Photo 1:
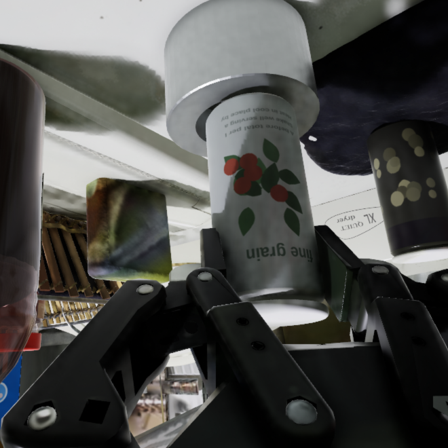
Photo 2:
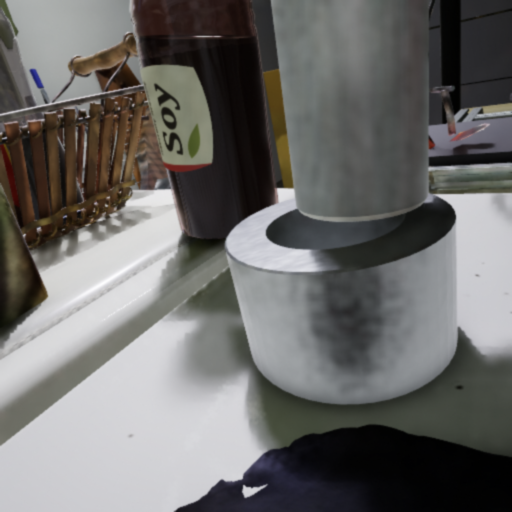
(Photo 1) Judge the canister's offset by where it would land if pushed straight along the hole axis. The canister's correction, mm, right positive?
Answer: -4.1 mm
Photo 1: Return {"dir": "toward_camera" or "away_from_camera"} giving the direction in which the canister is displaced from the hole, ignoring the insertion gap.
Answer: {"dir": "toward_camera"}
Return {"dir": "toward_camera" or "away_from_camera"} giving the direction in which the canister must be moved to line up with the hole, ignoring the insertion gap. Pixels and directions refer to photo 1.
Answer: {"dir": "away_from_camera"}
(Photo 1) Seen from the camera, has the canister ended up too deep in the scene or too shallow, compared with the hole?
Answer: Too shallow
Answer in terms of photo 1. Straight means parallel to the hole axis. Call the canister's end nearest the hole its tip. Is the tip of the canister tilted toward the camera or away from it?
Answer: away
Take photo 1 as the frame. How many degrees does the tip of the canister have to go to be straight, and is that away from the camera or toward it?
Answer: 3°, toward the camera
